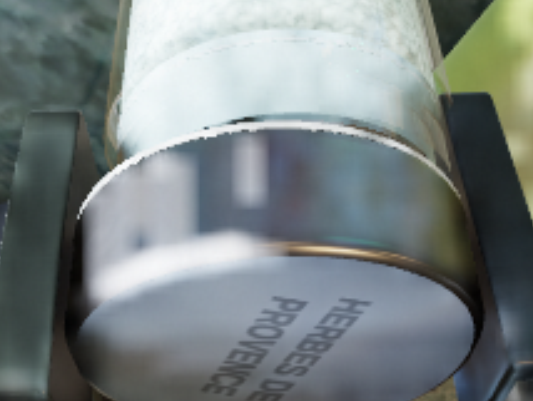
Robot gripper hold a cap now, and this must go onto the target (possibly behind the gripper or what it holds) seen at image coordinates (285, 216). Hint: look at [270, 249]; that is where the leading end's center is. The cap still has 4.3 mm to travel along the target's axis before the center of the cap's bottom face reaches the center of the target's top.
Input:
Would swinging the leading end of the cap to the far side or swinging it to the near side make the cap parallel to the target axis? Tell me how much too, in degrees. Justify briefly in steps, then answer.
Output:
If it were straight, the cap would be seen about 60° from end-on
It's seen about 57° from end-on
Its back end leans 60 - 57 = 3° to the near side, so its leading end points to the far side
Final answer: 3° to the near side
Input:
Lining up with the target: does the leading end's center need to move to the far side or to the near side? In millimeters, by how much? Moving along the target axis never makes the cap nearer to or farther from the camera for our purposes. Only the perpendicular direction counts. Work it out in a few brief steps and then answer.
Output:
Leading end at [270, 249], target at [285, 216]
Gap along the axis ≈ 4.3 mm
Pushed straight on, it lands at [268, 217]
Its miss has a component of 0.7 px to the far side
Scale that way ≈ 4.47 px/mm
Offset = 0.7 / 4.47 = 0.2 mm
Final answer: 0.2 mm to the near side
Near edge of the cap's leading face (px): [260, 117]
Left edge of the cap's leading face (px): [77, 254]
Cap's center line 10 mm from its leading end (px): [274, 325]
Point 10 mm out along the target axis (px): [290, 291]
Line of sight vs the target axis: 58°
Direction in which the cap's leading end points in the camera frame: [-0.05, -0.63, 0.77]
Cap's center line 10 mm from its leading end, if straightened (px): [274, 327]
